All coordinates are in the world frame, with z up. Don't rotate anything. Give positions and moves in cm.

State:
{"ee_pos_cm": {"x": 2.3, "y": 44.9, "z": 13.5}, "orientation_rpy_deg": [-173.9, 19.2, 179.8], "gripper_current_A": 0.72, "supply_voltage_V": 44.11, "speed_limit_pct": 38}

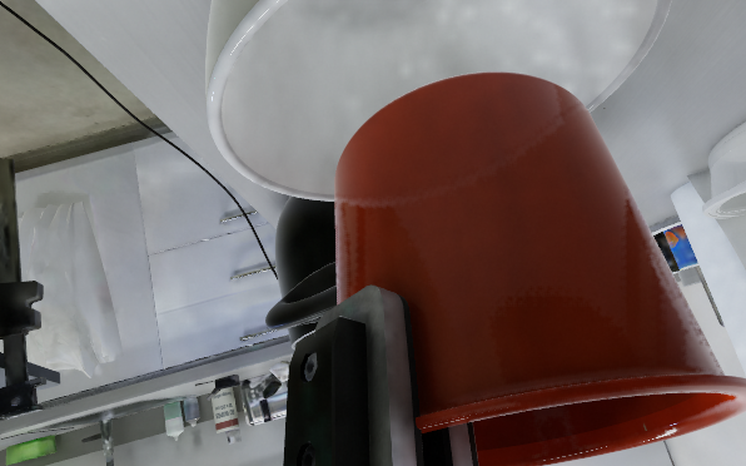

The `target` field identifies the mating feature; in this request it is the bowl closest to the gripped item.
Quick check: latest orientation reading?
[-173.9, 19.2, 179.8]
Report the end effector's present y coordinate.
44.9 cm
